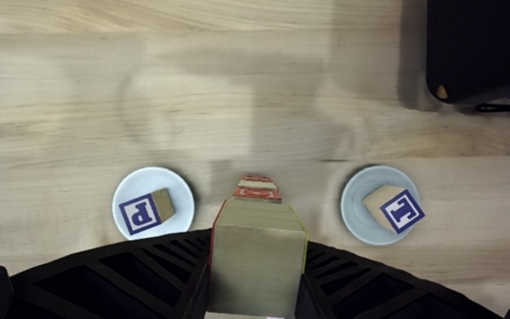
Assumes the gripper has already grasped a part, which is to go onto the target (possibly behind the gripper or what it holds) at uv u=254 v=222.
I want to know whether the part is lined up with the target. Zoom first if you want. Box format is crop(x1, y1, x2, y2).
crop(190, 140, 340, 290)
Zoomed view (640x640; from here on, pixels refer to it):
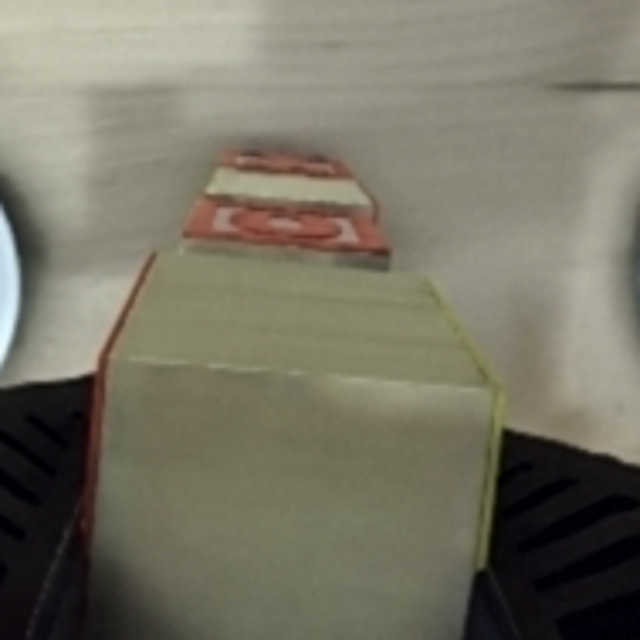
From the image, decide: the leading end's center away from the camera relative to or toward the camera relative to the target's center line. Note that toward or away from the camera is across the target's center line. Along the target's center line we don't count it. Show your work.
Leading end at (277, 392), target at (277, 350)
Gap along the axis ≈ 22.2 mm
Pushed straight on, it lands at (274, 327)
Its miss has a component of 23.0 px toward the camera
Scale that way ≈ 7.28 px/mm
Offset = 23.0 / 7.28 = 3.2 mm
Answer: Toward
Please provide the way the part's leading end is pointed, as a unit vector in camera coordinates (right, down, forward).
[-0.02, -0.06, 1.00]
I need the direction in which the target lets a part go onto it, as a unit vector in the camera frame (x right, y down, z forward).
[-0.01, -0.01, 1.00]
